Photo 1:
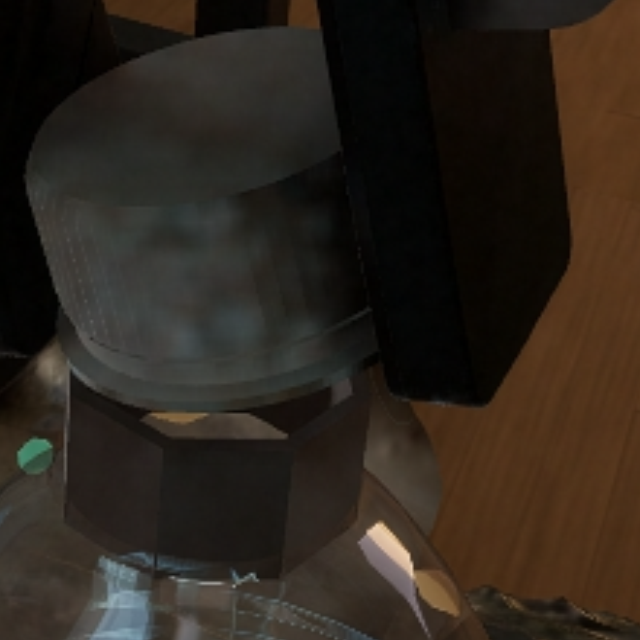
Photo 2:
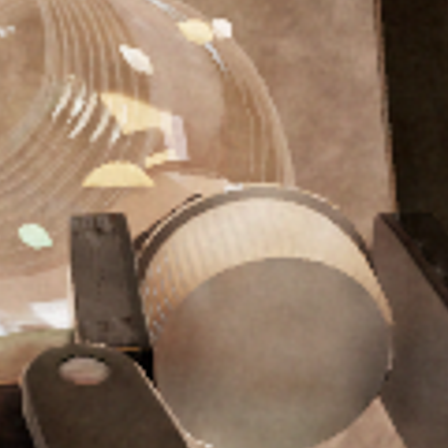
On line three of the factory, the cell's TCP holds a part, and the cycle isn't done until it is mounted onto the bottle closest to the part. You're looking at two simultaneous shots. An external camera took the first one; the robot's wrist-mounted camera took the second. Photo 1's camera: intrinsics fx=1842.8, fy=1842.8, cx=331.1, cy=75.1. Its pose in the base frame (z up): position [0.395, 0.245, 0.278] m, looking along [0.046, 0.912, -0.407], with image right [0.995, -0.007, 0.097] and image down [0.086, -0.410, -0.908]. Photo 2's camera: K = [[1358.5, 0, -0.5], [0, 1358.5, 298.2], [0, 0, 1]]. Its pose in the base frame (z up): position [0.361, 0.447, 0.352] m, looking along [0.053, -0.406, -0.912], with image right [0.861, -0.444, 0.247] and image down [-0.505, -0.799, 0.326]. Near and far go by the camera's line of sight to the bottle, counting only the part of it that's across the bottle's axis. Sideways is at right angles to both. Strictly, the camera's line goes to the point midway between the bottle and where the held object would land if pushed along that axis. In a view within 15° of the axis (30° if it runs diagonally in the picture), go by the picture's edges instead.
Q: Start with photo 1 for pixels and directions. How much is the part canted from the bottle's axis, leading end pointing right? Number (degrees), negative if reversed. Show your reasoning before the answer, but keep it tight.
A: Leading end at (258, 290)
10 mm back along its center line: (229, 176)
If it were straight, that would be at (269, 173)
The difference has a component of 39.1 px left
At about 13.67 px/mm, that's 39.1 / 13.67 = 2.9 mm
Its rear end leans asin(2.9 / 10) = 17° that way, so its leading end points right
Answer: 17
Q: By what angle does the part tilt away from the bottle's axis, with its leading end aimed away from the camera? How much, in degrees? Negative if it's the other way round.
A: 2
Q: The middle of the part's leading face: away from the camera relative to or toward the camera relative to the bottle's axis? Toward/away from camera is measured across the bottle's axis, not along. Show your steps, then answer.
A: Photo 1: leading end at (258, 290), bottle at (218, 361)
Photo 2: leading end at (249, 296), bottle at (207, 283)
Let g be the gap along the axis, d the offset away from photo 1's camera, and s the offset to the right in photo 1
s ≈ 2.6 mm
In photo 1 it looks 5.5 mm out along the axis: 0.84 g + 0.55 d - 0.01 s = 5.5
In photo 2 it looks 4.9 mm out along the axis: 0.5 g - 0.8 d + 0.34 s = 4.9
Solving: g = 7.0 mm, d = -0.6 mm
Answer: Toward
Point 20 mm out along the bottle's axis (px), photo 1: (238, 129)
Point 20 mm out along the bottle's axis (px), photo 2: (275, 338)
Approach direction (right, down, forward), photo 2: [-0.25, -0.33, 0.91]
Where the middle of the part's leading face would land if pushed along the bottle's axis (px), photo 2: (227, 278)
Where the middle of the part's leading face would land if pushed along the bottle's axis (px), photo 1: (251, 369)
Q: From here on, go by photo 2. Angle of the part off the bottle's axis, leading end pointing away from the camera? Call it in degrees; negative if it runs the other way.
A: 5
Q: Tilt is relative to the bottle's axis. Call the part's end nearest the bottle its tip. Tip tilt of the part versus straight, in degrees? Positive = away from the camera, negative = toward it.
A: +5°
